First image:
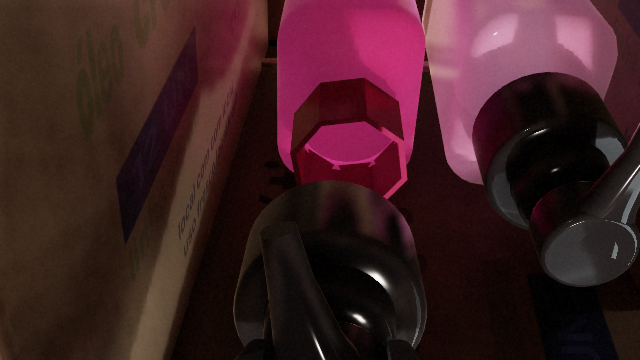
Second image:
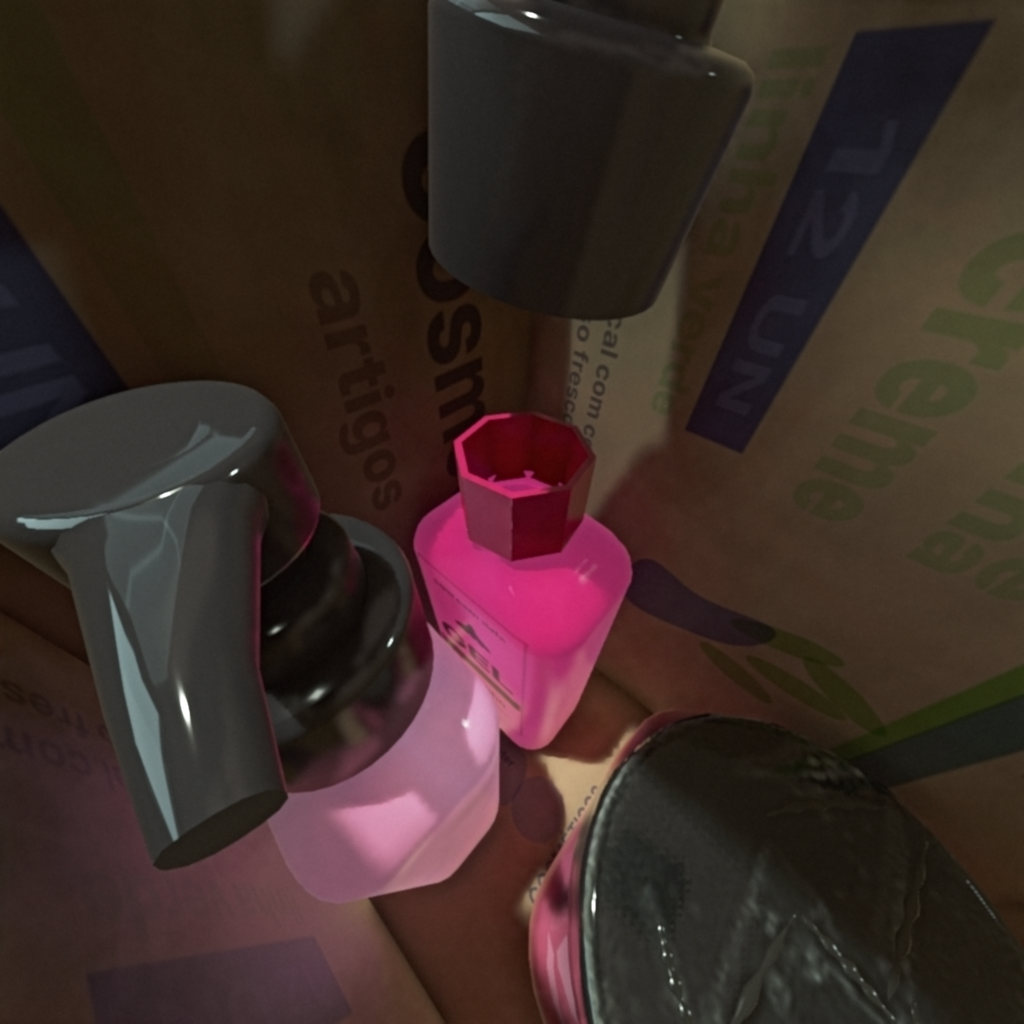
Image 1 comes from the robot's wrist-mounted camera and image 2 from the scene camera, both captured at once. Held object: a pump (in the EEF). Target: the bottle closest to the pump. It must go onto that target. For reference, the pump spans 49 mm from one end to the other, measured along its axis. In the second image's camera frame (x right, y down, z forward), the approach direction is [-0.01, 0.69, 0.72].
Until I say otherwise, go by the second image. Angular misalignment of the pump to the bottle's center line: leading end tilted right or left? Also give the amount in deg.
left, 9.6°
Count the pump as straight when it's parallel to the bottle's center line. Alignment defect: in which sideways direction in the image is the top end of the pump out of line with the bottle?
Right
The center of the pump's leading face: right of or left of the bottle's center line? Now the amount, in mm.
right, 2.3 mm
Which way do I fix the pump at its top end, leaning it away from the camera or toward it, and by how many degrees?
Away from the camera, 7.4°
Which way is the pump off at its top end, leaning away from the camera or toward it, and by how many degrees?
Toward the camera, 7.4°
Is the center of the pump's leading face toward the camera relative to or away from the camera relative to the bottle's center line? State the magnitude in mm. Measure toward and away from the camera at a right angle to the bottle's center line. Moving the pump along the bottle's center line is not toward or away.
away, 3.5 mm
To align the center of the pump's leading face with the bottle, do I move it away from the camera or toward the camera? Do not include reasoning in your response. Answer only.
toward
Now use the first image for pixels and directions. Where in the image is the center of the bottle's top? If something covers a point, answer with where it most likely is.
[349, 166]
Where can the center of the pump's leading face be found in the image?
[330, 257]
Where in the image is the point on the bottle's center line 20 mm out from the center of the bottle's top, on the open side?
[350, 217]
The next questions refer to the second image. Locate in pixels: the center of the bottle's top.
[523, 448]
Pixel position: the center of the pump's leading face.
[547, 257]
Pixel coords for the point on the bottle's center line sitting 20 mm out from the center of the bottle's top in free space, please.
[527, 353]
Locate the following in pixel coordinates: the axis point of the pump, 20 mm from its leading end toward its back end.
[592, 55]
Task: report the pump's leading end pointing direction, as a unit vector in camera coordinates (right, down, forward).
[-0.17, 0.58, 0.80]
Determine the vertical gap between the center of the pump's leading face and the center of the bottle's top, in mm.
33.1 mm
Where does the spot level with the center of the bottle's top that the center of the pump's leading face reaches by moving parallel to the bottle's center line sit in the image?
[535, 439]
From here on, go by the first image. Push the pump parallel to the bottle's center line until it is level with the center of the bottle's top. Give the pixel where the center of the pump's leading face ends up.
[332, 167]
